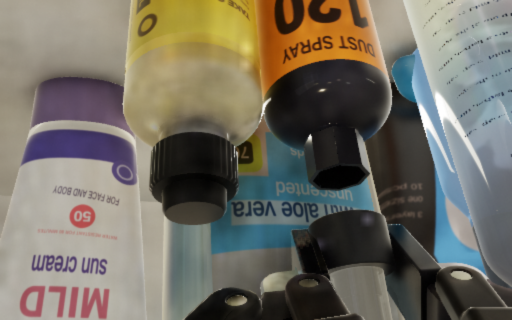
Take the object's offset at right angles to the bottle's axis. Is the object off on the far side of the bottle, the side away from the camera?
Yes
